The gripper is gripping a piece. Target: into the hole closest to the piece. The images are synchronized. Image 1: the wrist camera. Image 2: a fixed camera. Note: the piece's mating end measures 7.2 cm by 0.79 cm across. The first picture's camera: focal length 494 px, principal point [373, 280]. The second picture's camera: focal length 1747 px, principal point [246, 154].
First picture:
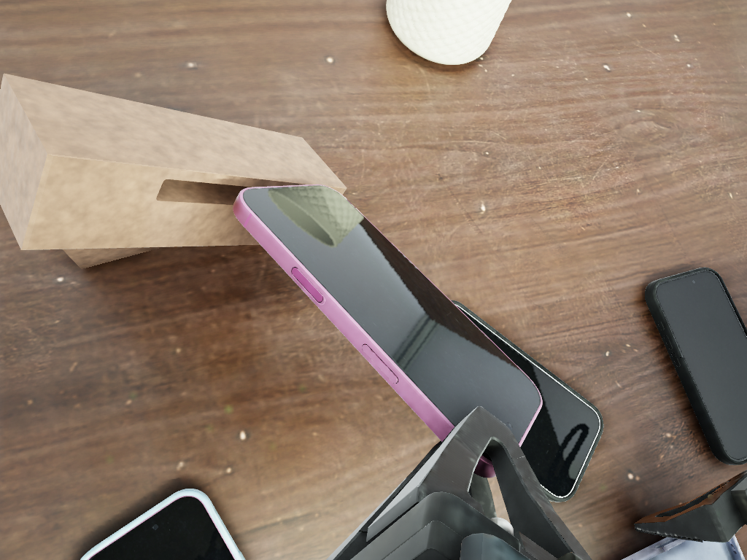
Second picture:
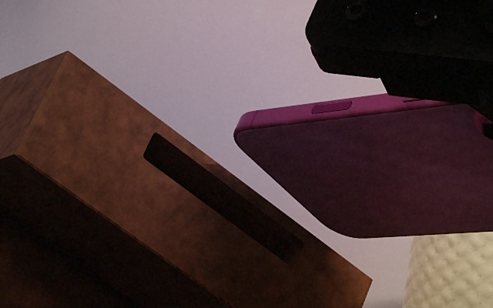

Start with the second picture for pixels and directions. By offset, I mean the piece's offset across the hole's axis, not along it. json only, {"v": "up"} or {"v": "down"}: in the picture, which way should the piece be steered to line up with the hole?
{"v": "down"}

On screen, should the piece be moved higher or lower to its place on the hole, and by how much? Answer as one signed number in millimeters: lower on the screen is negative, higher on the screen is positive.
-2.7 mm

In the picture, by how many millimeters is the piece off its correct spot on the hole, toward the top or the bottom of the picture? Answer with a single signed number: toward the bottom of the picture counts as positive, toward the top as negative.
-2.7 mm

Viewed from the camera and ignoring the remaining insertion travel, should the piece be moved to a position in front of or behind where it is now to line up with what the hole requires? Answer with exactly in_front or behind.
in_front

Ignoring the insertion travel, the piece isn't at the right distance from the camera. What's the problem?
It's too far from the camera.

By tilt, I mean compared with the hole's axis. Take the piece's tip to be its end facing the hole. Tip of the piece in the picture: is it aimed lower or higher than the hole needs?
higher

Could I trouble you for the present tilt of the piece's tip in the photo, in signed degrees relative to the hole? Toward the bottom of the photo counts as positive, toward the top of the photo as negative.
-6°

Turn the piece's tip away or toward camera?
away

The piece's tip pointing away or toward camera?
toward

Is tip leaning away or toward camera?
toward
